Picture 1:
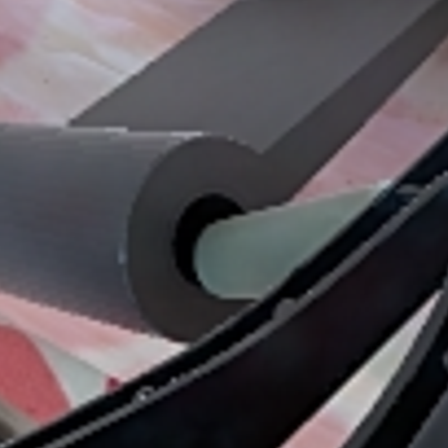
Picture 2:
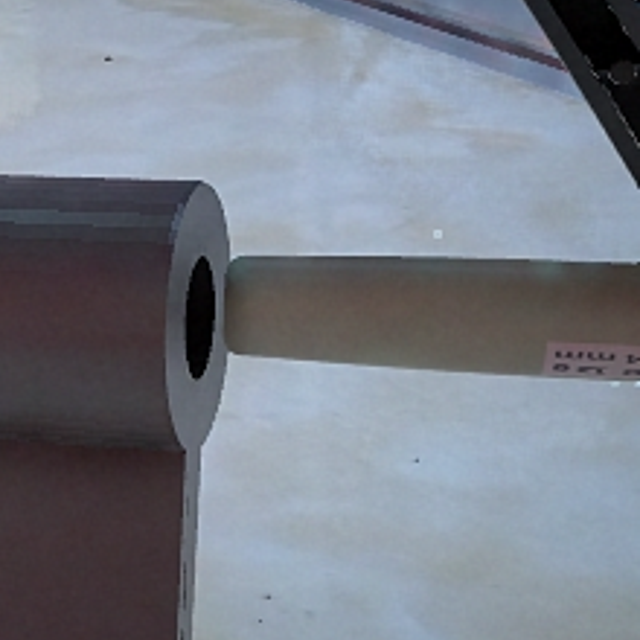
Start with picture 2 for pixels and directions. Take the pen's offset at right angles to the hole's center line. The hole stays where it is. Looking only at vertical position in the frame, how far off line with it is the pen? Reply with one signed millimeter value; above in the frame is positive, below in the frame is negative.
+1 mm
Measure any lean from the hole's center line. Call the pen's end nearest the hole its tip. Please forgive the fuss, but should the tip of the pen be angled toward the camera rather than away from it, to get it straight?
No
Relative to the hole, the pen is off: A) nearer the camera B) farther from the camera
A
